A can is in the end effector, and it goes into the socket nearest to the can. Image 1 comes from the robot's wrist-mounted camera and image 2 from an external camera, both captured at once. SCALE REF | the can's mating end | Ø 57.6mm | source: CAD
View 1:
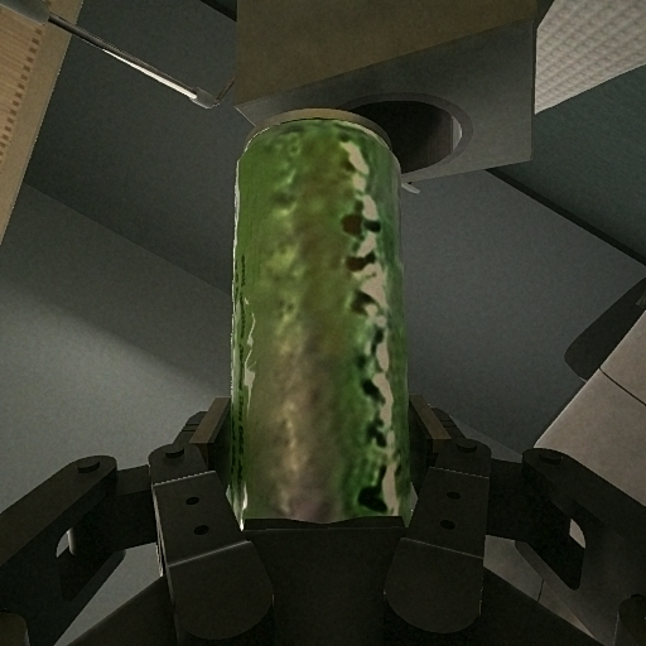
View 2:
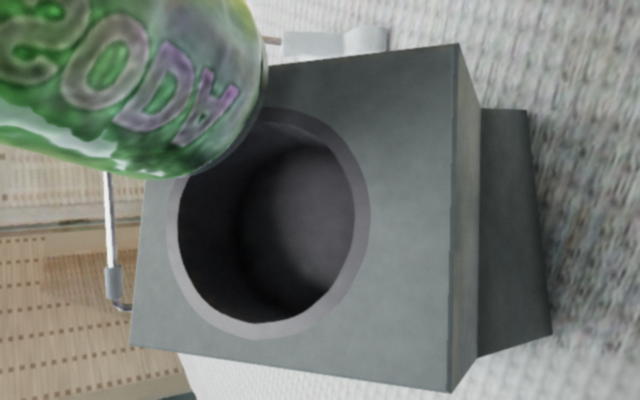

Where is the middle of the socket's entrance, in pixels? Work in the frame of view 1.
[388, 143]
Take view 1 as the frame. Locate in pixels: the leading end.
[318, 153]
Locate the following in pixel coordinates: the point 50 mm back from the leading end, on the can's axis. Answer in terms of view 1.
[318, 291]
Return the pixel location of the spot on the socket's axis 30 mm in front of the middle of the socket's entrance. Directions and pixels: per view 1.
[388, 212]
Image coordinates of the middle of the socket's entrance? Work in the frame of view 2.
[258, 220]
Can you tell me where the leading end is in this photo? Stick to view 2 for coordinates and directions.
[185, 86]
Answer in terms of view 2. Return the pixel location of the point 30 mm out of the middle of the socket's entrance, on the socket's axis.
[194, 207]
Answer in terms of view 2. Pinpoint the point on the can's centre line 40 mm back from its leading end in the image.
[64, 16]
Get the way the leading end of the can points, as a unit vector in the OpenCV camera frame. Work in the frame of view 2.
[0.37, 0.15, 0.92]
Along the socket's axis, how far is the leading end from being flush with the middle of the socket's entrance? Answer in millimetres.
18.1 mm
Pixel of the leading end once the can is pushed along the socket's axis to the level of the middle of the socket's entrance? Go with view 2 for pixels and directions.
[222, 106]
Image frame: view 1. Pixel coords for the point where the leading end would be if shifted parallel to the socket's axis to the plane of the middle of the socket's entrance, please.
[318, 106]
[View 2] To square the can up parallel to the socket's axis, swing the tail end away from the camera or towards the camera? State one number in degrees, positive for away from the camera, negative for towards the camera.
1
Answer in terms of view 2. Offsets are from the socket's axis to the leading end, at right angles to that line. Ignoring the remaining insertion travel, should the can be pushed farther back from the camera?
No.
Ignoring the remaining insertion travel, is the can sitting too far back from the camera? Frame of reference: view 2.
Yes.
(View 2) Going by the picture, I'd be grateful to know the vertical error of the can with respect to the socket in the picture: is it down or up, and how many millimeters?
Up, 28.0 mm
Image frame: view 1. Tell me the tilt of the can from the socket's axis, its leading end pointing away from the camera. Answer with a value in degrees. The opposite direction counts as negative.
1
